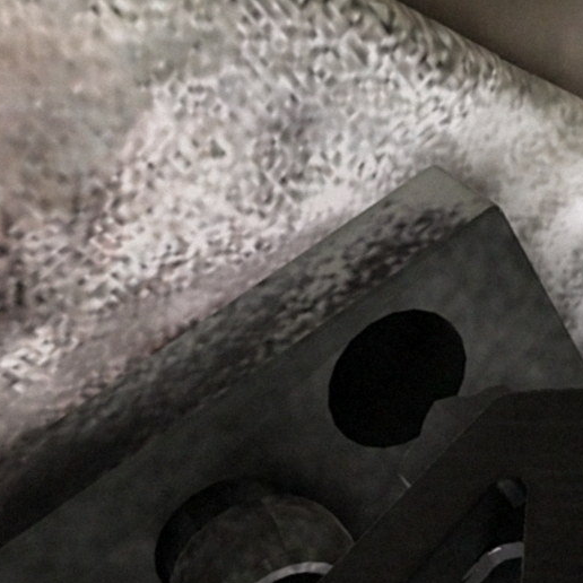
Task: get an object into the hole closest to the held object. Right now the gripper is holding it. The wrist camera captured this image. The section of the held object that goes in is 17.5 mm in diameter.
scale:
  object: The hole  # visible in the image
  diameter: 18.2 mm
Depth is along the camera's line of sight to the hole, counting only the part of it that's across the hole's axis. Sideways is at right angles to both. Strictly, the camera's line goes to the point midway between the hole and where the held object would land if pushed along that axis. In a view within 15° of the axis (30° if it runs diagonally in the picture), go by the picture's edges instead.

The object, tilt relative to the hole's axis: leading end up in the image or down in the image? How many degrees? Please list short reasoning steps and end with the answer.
Leading end at (463, 449)
10 mm back along its center line: (514, 495)
If it were straight, that would be at (512, 497)
The difference has a component of 2.5 px up in the image
At about 9.49 px/mm, that's 2.5 / 9.49 = 0.3 mm
Its back end leans asin(0.3 / 10) = 2° that way, so its leading end points down in the image
So: 2° down
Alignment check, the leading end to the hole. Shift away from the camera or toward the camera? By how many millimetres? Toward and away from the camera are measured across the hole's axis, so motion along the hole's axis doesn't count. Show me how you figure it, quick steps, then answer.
Leading end at (463, 449), hole at (398, 380)
Gap along the axis ≈ 14.1 mm
Pushed straight in, it lands at (403, 390)
Its miss has a component of 10.6 px away from the camera
Scale that way ≈ 6.32 px/mm
Offset = 10.6 / 6.32 = 1.7 mm
So: 1.7 mm toward
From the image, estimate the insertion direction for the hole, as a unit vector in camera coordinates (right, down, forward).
[-0.52, -0.52, 0.68]
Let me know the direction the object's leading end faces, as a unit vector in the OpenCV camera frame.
[-0.54, -0.50, 0.67]
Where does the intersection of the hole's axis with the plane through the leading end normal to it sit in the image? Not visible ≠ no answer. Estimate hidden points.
(459, 439)
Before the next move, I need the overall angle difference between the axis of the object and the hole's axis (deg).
2
